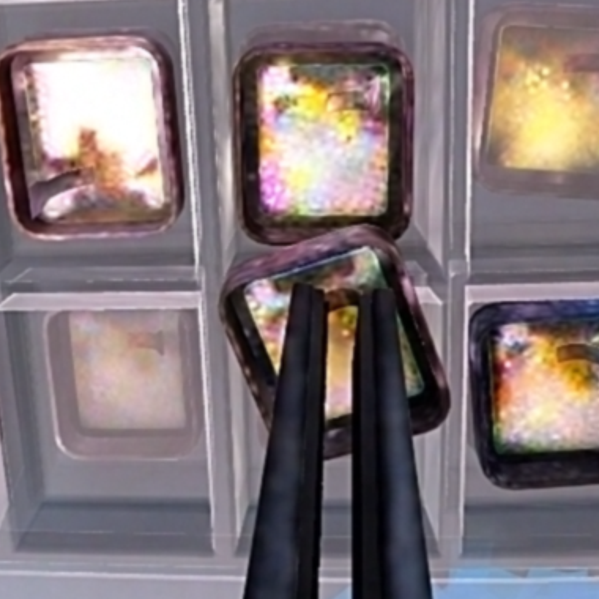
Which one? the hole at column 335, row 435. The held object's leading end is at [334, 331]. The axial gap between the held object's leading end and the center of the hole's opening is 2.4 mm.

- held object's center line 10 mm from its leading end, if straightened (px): [335, 360]
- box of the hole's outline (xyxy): [222, 303, 446, 557]
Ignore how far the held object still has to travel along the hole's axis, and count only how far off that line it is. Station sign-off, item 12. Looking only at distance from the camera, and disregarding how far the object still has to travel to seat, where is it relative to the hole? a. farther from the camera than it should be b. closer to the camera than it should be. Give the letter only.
b
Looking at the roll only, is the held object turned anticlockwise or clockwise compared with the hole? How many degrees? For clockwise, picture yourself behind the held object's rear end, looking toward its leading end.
anticlockwise, 19 degrees
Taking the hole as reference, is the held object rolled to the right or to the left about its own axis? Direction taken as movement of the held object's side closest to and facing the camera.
left
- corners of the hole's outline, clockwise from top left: [222, 304], [446, 303], [441, 557], [235, 554]
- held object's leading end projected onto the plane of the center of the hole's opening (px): [334, 325]
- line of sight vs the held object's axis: 33 degrees
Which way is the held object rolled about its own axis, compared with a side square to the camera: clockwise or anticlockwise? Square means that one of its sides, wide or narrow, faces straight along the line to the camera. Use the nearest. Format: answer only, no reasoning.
anticlockwise
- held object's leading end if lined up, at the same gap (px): [335, 443]
